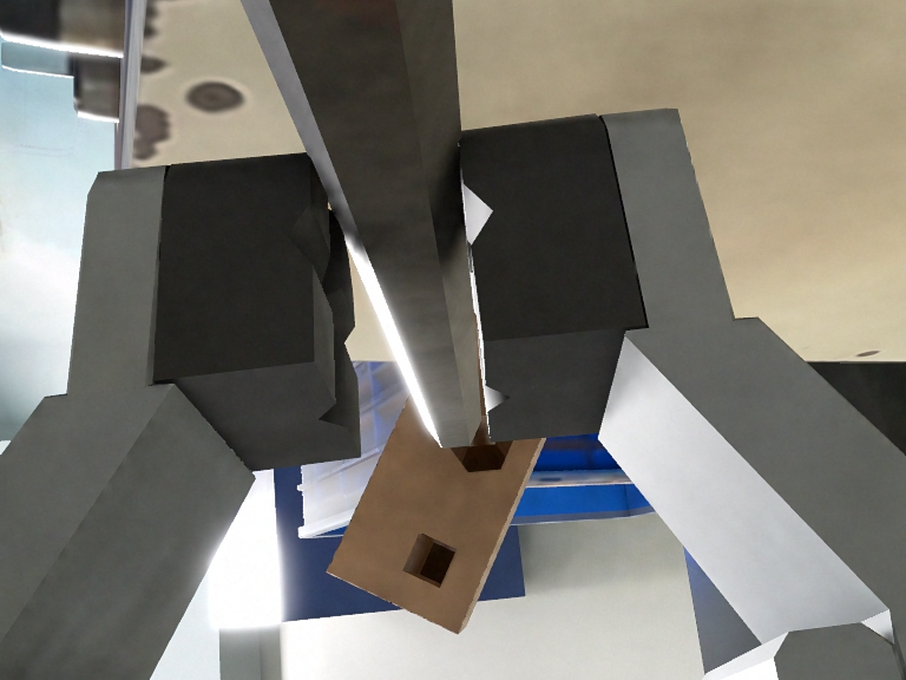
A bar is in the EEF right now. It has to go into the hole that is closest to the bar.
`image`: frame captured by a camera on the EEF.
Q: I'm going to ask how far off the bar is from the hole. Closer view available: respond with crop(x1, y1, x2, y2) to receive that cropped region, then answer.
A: crop(340, 320, 550, 530)
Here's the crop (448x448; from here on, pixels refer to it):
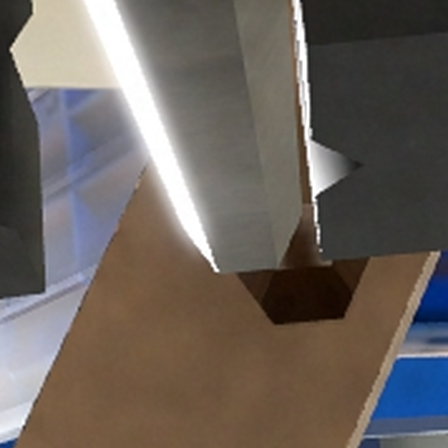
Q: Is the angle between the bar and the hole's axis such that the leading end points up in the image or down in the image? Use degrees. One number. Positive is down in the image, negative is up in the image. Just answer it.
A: -1
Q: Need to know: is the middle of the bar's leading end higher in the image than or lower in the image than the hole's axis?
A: Higher
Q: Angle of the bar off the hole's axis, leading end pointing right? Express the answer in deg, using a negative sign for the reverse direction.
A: -1
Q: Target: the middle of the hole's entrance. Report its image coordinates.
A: (301, 263)
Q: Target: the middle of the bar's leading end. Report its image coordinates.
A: (243, 219)
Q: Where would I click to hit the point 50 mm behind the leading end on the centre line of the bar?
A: (208, 81)
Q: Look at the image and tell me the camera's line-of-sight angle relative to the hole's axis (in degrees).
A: 9°
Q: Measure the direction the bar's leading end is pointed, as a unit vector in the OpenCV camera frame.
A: [0.04, 0.26, 0.97]
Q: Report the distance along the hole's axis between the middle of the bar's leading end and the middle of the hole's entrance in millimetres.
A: Unclear when looking along the axis: probably 0 to 19 mm. A side view would help.
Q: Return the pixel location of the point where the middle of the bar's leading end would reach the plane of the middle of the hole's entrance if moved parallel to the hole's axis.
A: (251, 246)
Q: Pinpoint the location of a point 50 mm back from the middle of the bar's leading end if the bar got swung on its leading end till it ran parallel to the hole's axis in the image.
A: (199, 70)
